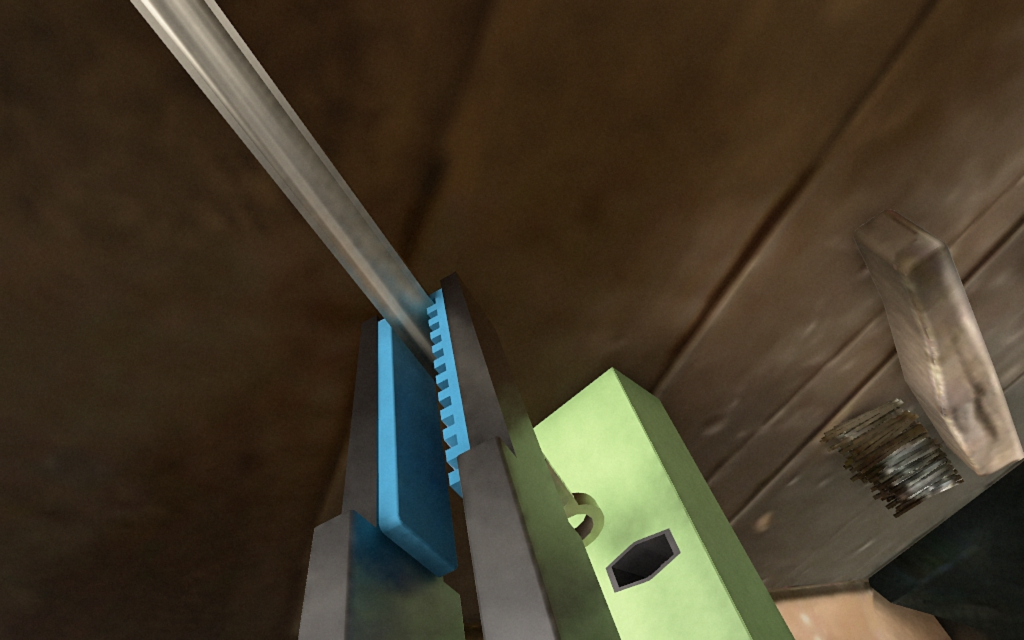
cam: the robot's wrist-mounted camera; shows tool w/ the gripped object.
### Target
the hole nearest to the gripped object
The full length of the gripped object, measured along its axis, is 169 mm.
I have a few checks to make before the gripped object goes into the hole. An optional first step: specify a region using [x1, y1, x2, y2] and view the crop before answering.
[530, 460, 710, 640]
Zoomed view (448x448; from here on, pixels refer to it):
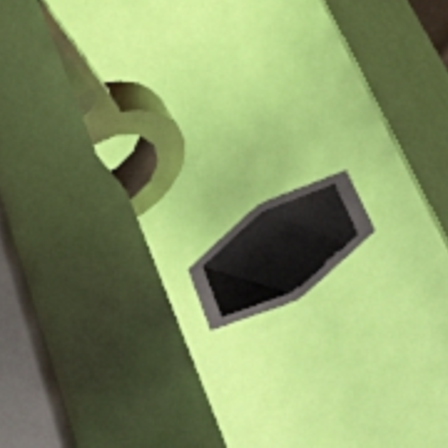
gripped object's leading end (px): (135, 198)
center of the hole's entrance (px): (277, 250)
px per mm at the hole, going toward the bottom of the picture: 9.4
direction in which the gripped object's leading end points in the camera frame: [0.46, 0.72, 0.53]
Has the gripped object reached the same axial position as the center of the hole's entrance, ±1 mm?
no
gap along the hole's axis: 17.0 mm
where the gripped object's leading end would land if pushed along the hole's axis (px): (220, 227)
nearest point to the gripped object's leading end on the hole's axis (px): (192, 222)
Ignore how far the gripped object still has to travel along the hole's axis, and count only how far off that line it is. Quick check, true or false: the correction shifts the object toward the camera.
True
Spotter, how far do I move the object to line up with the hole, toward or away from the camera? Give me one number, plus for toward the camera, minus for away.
+7.9 mm
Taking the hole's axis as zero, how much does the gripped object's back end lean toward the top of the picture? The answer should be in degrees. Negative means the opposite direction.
20
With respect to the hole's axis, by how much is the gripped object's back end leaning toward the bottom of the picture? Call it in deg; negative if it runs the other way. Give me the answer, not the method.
-20
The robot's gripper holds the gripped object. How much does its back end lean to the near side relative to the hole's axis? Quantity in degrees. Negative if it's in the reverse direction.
5
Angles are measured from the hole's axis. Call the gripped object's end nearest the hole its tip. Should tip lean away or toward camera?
toward
